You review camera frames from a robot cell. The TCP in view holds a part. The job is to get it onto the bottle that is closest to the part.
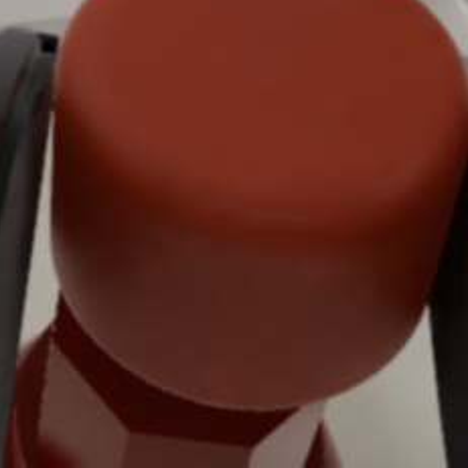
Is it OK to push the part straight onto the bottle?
No. Swing the part's top 4 degrees right, pivoting on its leading end. Shift the part 2.0 mm left. Then guide it straight on.

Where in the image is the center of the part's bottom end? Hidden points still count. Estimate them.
(240, 236)

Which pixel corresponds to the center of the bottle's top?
(197, 305)

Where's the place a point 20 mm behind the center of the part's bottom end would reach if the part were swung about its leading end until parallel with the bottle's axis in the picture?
(288, 55)

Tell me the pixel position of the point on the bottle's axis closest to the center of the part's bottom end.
(216, 230)

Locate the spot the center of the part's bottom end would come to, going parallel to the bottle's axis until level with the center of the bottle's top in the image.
(220, 310)
